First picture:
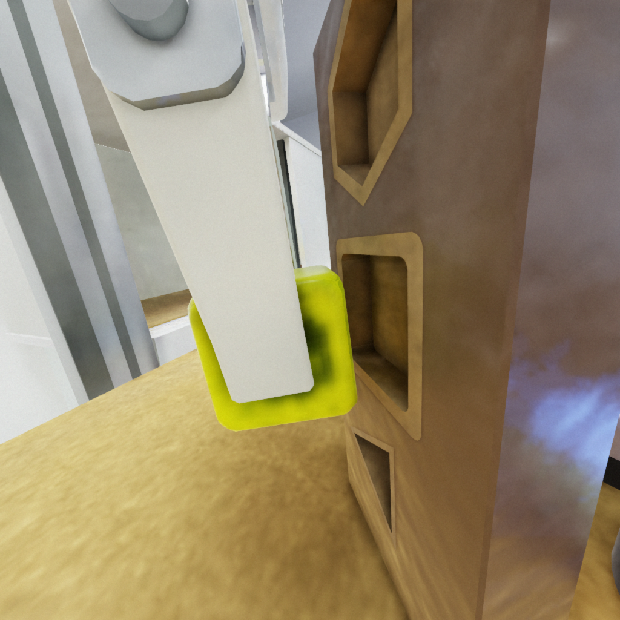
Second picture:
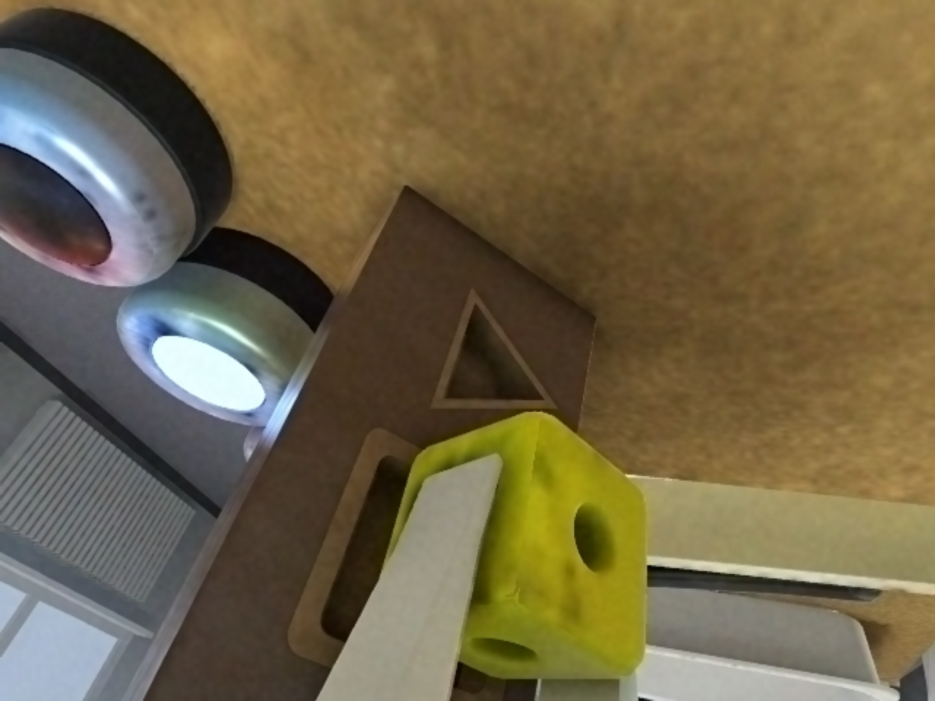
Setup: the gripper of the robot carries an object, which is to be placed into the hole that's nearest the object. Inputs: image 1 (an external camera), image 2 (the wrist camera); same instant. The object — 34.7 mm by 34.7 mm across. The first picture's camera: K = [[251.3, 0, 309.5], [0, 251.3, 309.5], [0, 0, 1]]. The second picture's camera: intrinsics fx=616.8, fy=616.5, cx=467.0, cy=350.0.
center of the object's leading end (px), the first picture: (341, 326)
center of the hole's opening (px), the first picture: (368, 320)
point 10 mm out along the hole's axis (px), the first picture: (336, 326)
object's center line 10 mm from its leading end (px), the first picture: (307, 332)
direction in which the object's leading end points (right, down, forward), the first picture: [0.99, -0.16, -0.01]
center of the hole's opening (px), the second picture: (430, 569)
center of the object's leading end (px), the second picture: (452, 562)
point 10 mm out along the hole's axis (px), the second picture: (455, 562)
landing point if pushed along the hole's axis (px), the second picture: (431, 568)
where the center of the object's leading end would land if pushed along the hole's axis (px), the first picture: (368, 321)

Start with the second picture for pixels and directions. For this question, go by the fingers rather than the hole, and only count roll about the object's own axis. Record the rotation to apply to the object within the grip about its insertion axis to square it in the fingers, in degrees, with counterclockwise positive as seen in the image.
-2°

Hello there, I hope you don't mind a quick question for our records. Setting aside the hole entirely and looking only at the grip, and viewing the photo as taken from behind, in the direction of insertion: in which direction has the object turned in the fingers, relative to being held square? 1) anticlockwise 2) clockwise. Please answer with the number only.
1

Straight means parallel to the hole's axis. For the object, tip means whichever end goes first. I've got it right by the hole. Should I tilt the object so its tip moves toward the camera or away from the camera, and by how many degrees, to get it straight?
Tip away from the camera, 11°

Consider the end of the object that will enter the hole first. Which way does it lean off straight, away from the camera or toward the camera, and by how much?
Toward the camera, 11°
